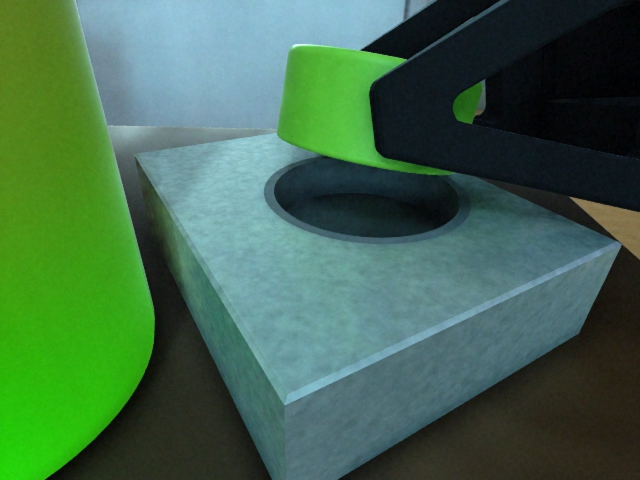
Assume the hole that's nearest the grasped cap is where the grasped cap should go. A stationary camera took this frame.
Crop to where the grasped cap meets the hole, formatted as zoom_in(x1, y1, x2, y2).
zoom_in(170, 0, 560, 390)
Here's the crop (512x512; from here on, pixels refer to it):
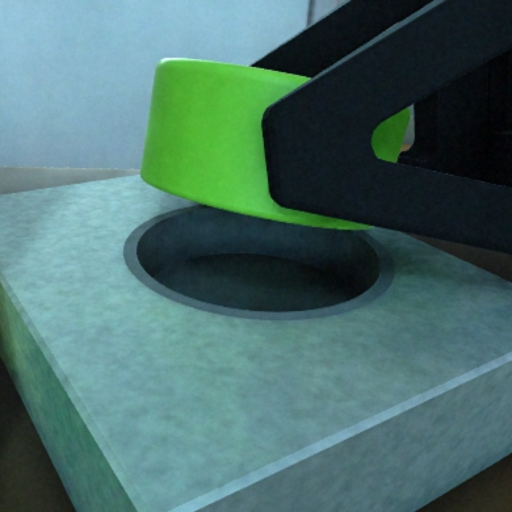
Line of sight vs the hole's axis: 65°
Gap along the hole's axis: 9.2 mm
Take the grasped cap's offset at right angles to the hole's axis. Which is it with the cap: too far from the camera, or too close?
Too far from the camera, 4.0 mm.
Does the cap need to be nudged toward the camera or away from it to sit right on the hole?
Toward it
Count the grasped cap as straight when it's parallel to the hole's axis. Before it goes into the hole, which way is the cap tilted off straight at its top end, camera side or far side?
Far side
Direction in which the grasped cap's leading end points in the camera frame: [-0.18, 0.92, 0.34]
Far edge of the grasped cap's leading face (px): (256, 186)
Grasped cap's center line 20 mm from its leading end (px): (280, 95)
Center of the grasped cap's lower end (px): (257, 199)
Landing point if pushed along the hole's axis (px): (253, 240)
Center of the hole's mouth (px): (256, 249)
